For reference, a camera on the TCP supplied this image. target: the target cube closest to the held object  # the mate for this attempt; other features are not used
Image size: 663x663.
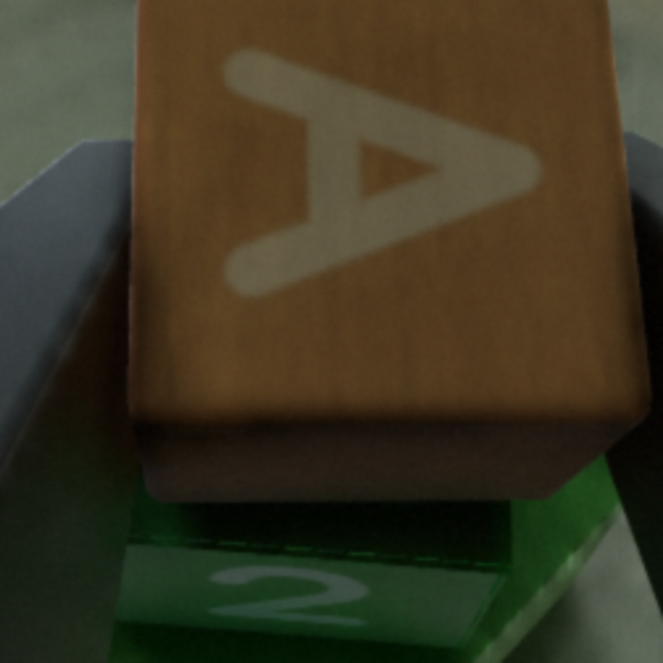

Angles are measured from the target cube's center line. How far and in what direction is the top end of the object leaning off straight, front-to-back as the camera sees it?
6° toward the camera
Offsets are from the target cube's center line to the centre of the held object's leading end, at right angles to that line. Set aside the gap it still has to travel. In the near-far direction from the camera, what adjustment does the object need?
Move it nearer the camera.
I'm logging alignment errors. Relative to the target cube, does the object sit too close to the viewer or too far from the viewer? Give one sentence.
It sits too far from the viewer.
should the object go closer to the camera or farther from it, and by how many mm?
closer to the camera, 2.9 mm
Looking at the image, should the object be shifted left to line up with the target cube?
Yes
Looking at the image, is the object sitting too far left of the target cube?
No
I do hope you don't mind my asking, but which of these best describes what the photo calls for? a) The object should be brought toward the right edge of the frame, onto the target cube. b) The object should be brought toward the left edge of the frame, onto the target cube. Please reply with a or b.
b
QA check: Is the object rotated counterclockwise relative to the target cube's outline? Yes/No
Yes
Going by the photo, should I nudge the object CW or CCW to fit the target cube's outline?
Nudge it 5° CW.
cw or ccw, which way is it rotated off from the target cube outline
ccw
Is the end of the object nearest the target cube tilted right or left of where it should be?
left
